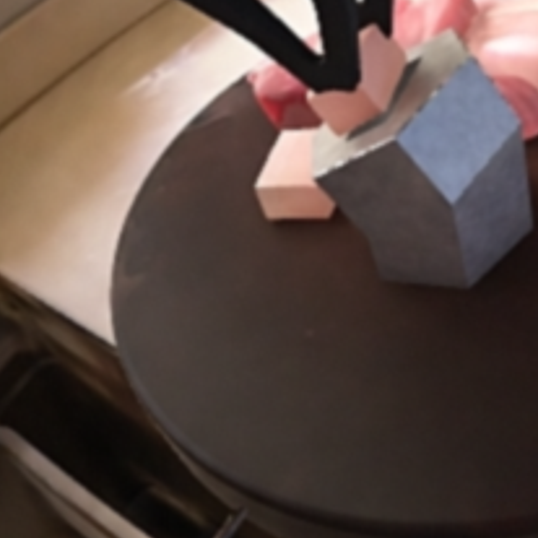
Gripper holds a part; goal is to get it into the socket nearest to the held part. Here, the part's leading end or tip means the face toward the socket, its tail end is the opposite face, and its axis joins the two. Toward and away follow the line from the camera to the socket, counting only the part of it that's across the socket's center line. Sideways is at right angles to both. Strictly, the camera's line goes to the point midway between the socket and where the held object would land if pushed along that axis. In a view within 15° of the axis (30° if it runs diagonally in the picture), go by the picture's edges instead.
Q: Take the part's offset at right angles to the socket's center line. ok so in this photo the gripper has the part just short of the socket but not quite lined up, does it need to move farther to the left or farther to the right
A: farther to the right
